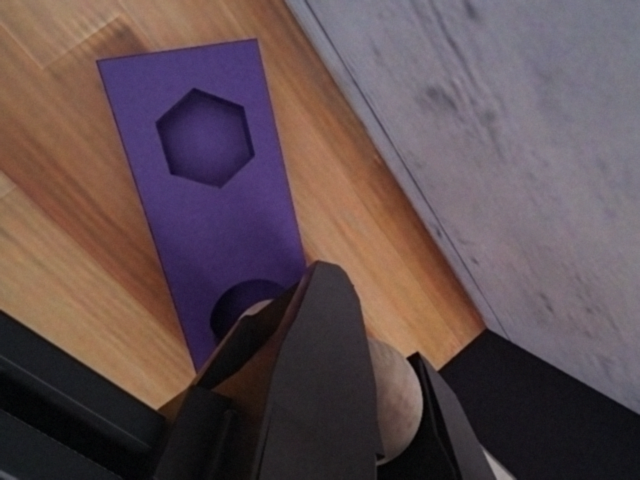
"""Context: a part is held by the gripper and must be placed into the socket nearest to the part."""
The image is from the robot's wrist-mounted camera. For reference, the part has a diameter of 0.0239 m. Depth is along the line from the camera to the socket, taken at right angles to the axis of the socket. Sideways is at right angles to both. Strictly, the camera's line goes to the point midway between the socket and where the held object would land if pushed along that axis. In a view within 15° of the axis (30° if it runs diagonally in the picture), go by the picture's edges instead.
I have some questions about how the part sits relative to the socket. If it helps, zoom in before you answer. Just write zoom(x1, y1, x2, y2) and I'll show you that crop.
zoom(150, 160, 470, 480)
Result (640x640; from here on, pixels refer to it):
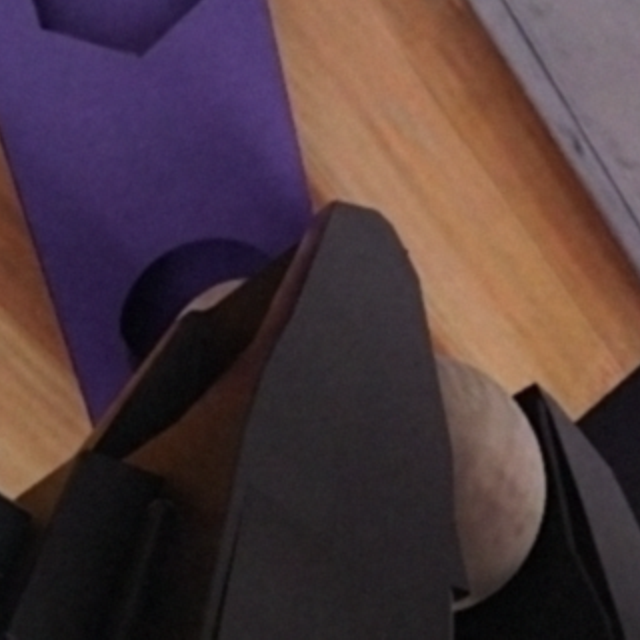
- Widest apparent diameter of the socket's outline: 181 px
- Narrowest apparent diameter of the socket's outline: 161 px
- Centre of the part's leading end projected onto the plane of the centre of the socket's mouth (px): [220, 315]

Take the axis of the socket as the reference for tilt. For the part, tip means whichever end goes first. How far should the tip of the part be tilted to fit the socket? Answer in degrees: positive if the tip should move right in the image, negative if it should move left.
+10.3°

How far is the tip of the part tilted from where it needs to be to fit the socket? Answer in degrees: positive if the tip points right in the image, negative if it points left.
-10.3°
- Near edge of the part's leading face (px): [206, 289]
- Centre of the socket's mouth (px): [211, 323]

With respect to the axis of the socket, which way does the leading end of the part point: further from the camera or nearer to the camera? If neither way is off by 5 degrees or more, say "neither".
Further
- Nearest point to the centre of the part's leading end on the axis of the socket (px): [233, 372]
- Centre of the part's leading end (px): [243, 363]
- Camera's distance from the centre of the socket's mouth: 13.5 cm
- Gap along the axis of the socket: 18.1 mm
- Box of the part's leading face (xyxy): [158, 278, 321, 449]
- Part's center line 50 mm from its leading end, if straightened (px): [368, 621]
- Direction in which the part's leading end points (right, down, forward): [-0.41, 0.04, 0.91]
